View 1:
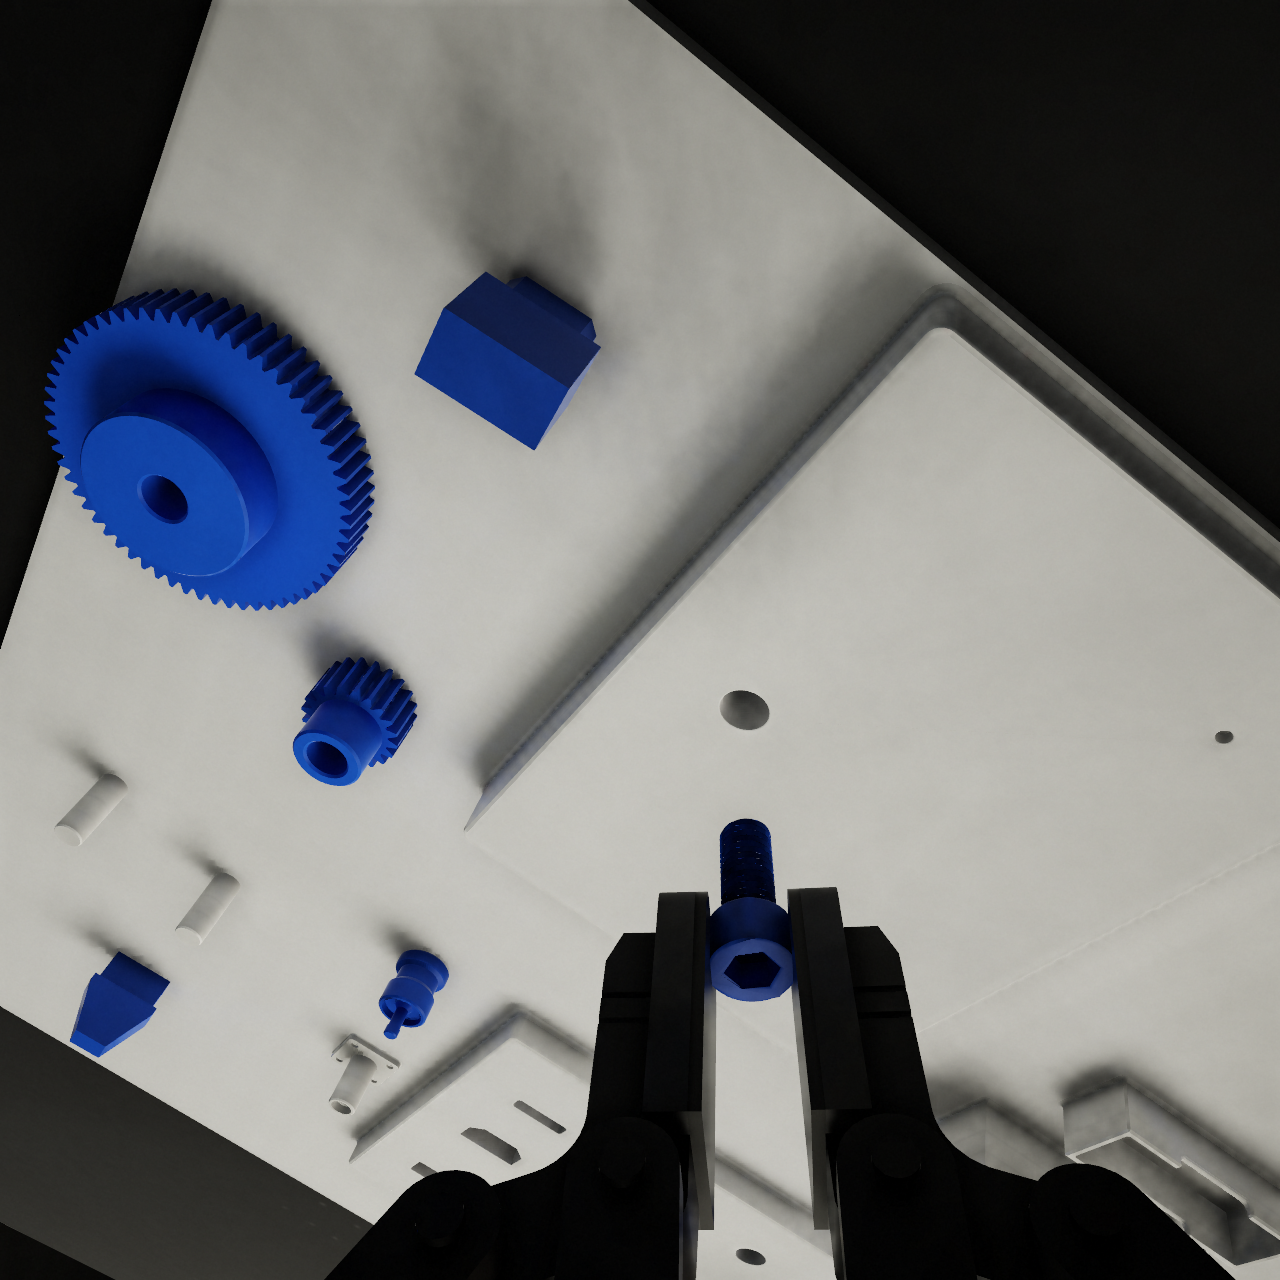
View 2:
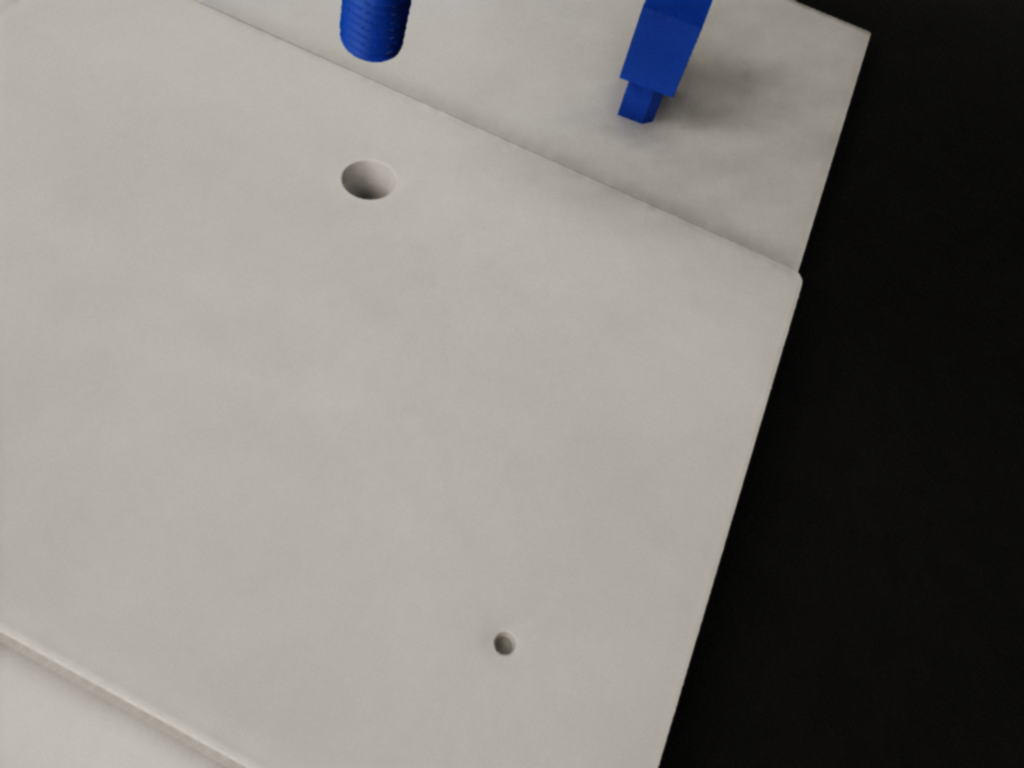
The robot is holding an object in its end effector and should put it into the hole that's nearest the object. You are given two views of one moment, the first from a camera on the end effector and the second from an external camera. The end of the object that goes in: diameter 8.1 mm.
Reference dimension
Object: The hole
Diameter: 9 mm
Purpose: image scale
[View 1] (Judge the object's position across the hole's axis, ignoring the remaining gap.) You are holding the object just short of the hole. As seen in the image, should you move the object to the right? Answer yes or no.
No
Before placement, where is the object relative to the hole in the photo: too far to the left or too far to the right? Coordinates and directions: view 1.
It's too far to the right.
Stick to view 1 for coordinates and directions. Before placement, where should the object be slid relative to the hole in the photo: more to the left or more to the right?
It should be slid more to the left.
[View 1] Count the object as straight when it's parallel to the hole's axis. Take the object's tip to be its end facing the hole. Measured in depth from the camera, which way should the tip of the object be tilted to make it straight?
Toward the camera
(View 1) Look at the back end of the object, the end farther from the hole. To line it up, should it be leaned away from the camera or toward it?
Away
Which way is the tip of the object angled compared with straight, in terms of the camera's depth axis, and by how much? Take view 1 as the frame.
Away from the camera, 8°
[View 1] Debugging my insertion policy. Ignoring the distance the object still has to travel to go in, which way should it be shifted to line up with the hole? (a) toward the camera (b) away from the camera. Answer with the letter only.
b
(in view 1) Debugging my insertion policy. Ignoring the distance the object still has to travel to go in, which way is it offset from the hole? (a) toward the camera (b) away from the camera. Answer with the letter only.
a
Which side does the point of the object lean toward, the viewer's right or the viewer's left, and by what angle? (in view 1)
The viewer's left, 11°
